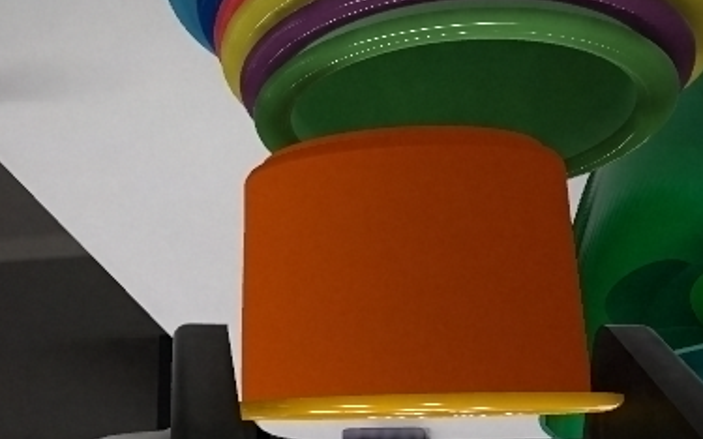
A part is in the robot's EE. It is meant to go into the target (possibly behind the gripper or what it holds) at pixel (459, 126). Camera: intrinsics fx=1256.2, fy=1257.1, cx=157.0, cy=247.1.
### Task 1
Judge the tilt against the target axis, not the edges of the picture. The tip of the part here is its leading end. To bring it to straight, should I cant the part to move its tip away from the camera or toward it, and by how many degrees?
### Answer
Tip away from the camera, 11°

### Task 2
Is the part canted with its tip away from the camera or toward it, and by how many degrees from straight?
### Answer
Tip toward the camera, 11°

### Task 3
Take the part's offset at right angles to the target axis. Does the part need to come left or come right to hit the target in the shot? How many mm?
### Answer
Right, 8.0 mm

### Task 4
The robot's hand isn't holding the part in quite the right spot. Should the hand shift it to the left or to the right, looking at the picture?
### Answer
It should shift it to the right.
